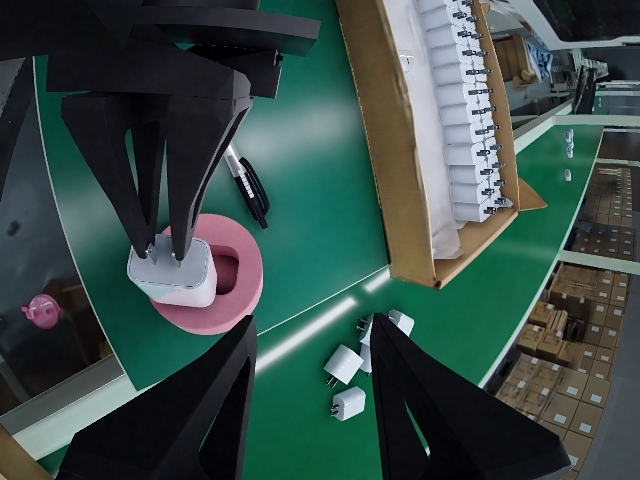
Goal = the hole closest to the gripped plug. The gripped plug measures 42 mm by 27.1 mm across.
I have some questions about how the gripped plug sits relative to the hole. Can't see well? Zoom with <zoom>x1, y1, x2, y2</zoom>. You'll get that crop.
<zoom>100, 180, 300, 380</zoom>
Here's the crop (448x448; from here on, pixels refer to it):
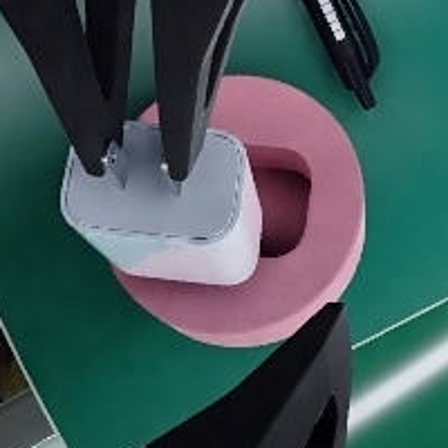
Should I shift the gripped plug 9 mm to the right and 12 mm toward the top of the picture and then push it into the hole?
Not yet. Tilt the gripped plug's rear end 4° to the left, pivoting on its leading end. Then make that move, and guide it straight in.
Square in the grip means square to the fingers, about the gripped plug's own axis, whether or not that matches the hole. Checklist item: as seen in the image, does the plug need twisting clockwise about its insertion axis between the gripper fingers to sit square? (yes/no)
Yes
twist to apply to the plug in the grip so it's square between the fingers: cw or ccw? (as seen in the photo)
cw
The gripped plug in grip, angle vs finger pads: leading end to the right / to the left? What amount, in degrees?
0°
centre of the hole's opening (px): (226, 196)
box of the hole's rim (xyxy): [137, 135, 316, 261]
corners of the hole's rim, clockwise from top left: (159, 135), (316, 150), (301, 261), (137, 242)
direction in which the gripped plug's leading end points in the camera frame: [-0.21, 0.39, 0.89]
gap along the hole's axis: 4 mm
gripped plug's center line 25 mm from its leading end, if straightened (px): (160, 201)
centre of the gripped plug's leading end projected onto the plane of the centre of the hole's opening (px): (188, 236)
